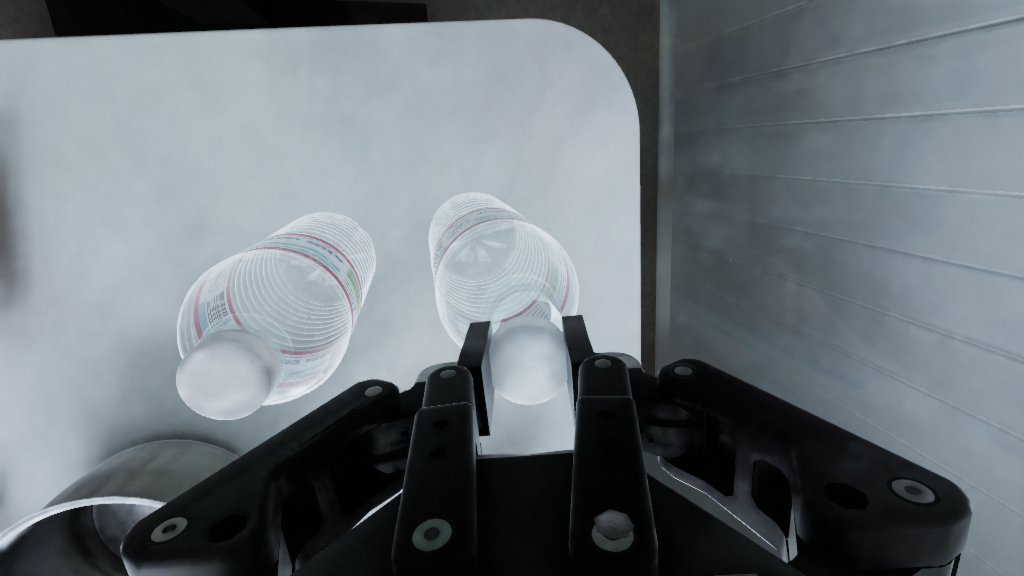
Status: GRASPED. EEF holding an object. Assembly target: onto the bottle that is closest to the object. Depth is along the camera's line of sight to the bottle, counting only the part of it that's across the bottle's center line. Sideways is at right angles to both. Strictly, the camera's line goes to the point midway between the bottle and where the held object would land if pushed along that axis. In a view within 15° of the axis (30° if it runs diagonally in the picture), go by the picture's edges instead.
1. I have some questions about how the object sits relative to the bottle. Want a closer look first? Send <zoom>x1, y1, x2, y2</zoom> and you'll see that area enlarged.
<zoom>420, 280, 610, 470</zoom>
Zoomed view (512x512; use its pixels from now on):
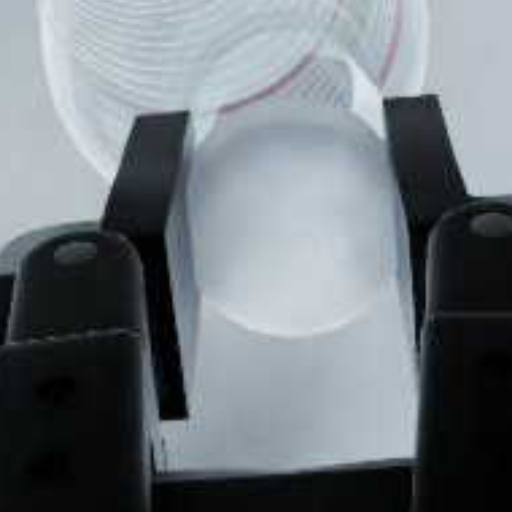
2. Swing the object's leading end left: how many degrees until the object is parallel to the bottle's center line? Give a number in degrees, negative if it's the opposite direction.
9
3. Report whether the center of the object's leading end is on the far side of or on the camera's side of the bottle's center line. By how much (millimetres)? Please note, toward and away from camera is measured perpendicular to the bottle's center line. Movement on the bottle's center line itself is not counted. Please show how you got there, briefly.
Leading end at [292, 201], bottle at [282, 112]
Gap along the axis ≈ 16.1 mm
Pushed straight on, it lands at [266, 153]
Its miss has a component of 26.7 px away from the camera
Scale that way ≈ 6.64 px/mm
Offset = 26.7 / 6.64 = 4.0 mm
Final answer: far side, 4.0 mm
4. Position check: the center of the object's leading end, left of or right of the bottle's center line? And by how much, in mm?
left, 4.8 mm
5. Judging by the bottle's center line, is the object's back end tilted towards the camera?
yes
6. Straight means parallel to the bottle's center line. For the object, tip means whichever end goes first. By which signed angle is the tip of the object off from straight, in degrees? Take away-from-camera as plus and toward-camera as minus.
+11°
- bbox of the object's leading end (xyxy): [183, 95, 402, 303]
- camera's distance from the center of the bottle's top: 17.7 cm
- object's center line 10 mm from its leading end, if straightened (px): [311, 235]
